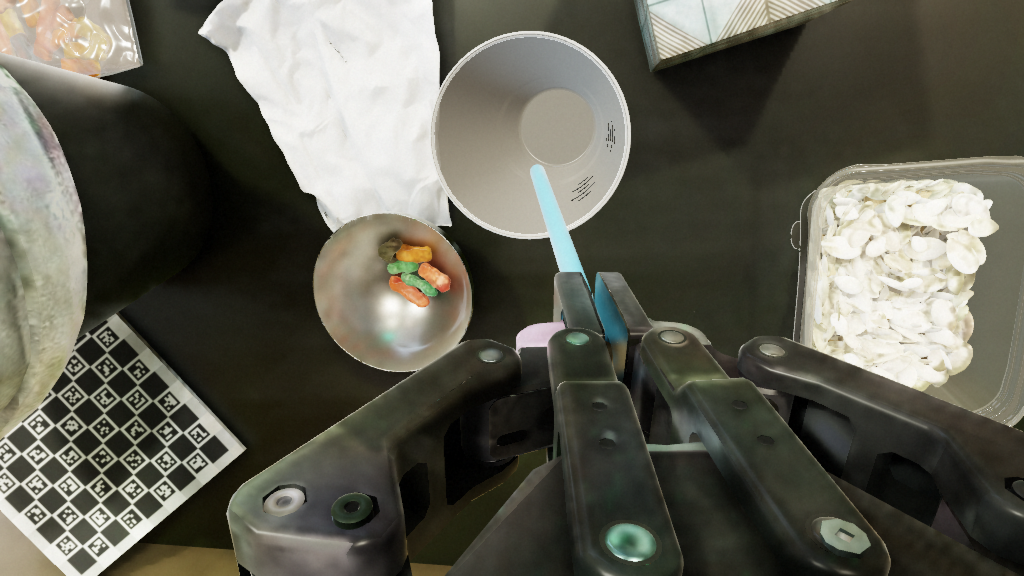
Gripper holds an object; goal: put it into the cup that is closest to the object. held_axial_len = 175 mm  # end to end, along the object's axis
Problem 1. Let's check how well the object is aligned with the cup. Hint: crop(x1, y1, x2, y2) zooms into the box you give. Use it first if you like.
crop(320, 0, 800, 480)
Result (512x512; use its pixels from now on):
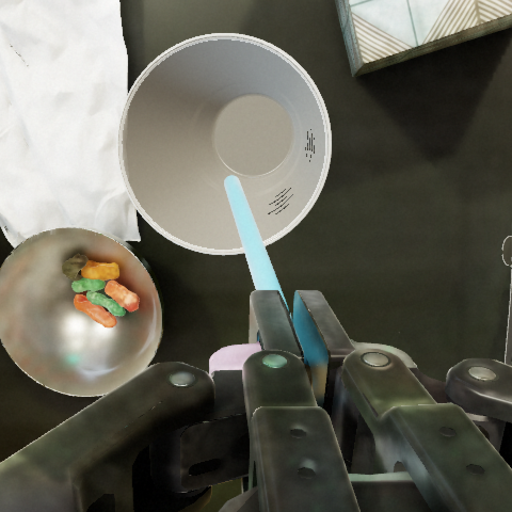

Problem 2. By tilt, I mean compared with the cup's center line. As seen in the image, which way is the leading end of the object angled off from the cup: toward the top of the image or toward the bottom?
top

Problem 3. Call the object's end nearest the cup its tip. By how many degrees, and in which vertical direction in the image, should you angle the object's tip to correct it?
11° down

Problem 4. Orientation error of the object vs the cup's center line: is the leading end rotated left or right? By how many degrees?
12 degrees left

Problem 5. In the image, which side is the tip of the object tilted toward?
Left

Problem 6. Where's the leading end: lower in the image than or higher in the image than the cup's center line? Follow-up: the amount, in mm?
14.5 mm lower

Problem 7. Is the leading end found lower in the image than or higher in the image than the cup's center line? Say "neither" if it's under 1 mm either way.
lower

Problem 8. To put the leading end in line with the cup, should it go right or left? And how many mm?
5.4 mm left
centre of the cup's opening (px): [220, 148]
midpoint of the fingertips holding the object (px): [282, 325]
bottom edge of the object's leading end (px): [231, 190]
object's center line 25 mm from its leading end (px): [237, 199]
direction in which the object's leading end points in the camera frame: [-0.06, -0.45, 0.89]

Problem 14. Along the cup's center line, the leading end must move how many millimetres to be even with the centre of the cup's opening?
Can't tell exactly from nearly end-on: about 0 to 14 mm. A look from the side would help.
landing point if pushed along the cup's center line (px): [232, 181]
